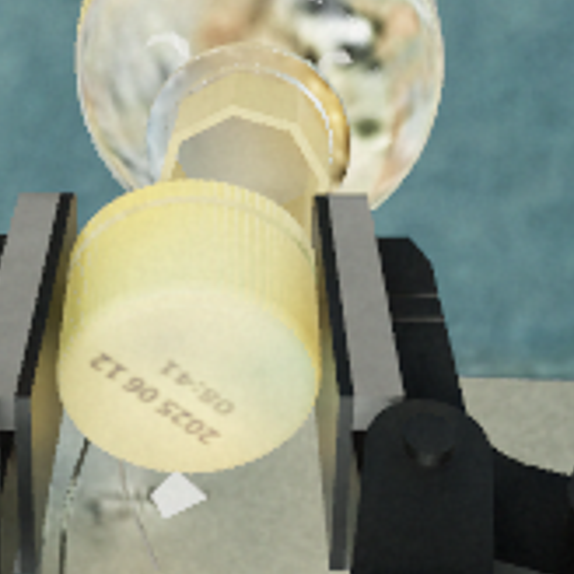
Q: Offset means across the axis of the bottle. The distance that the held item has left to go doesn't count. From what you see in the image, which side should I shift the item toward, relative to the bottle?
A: The right
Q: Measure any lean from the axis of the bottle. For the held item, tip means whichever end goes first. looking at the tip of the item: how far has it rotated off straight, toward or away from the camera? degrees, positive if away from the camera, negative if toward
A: -16°
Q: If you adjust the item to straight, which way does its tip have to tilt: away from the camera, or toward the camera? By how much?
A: Away from the camera, 16 degrees
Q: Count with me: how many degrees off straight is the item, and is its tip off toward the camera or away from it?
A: 16 degrees, toward the camera.
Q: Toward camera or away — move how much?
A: 1.8 mm away from the camera.
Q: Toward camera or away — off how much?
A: 1.8 mm toward the camera.
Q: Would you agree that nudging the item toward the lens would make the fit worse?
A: Yes
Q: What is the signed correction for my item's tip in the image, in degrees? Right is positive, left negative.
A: 6°
